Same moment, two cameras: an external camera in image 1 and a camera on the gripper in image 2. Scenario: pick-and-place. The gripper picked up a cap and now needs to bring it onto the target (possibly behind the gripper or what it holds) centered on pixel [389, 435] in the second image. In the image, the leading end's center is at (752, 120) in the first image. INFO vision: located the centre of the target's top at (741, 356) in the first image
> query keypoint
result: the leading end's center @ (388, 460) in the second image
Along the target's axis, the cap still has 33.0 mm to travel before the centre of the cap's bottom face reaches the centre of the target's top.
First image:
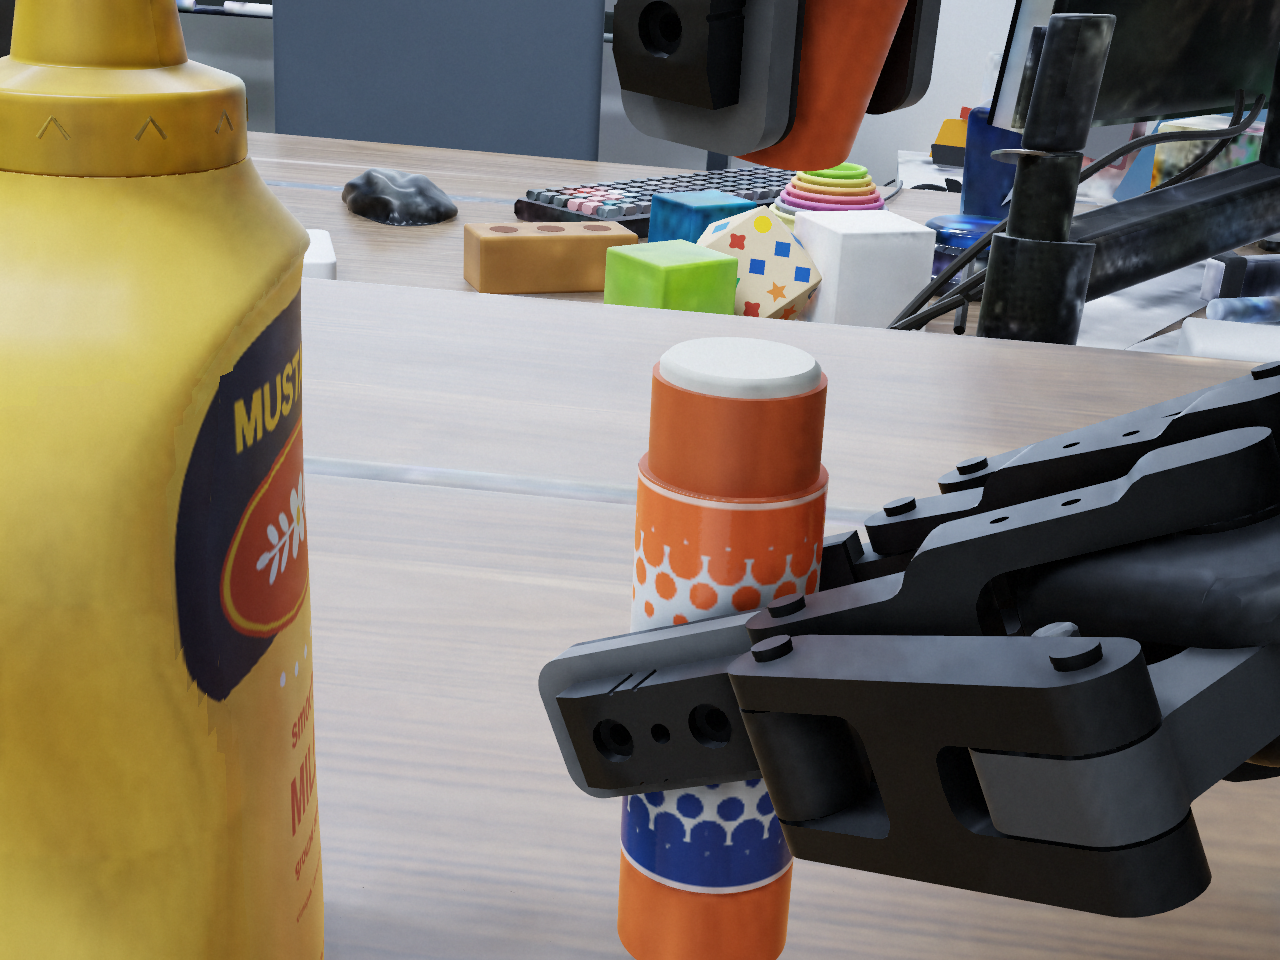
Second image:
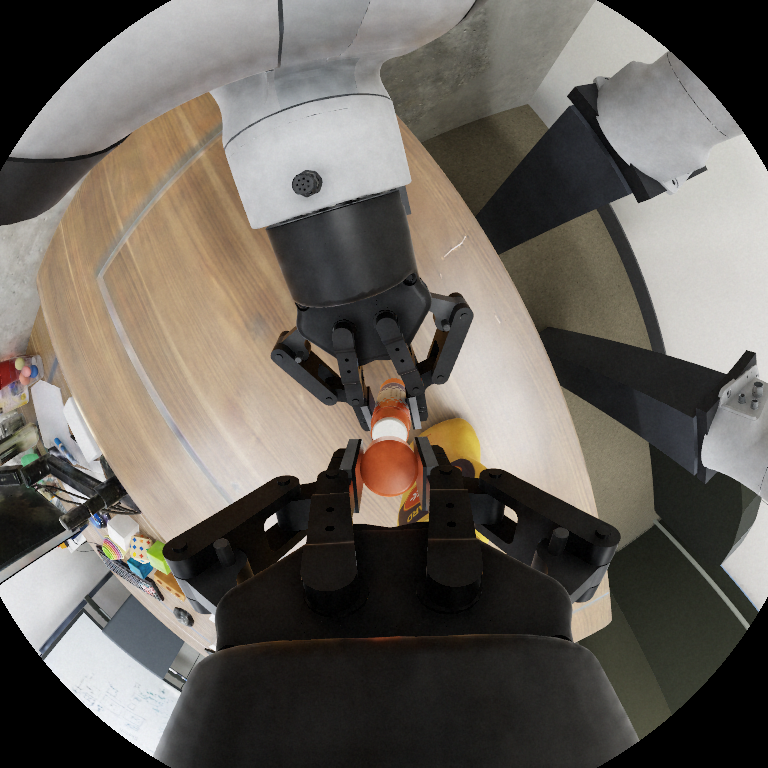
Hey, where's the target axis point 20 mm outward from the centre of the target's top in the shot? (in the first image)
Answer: (752, 215)

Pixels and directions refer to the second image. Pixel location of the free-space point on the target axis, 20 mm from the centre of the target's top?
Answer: (387, 449)

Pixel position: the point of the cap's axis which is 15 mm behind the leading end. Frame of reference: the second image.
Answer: (389, 465)

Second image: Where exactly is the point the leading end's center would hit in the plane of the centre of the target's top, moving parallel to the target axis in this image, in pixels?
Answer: (391, 435)

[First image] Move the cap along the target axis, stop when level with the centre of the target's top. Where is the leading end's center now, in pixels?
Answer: (734, 358)

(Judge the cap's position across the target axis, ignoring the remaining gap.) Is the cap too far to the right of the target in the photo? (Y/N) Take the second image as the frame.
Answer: Y

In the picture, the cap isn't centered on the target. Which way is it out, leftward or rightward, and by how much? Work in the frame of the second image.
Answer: Rightward, 1.6 mm

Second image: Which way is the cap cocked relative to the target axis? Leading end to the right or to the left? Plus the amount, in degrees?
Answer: 1.5° left

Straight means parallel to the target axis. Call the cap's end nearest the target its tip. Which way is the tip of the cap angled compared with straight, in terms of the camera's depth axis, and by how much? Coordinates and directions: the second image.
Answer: Away from the camera, 20.3°

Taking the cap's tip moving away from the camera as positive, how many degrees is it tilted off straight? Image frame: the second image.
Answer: 20.3°
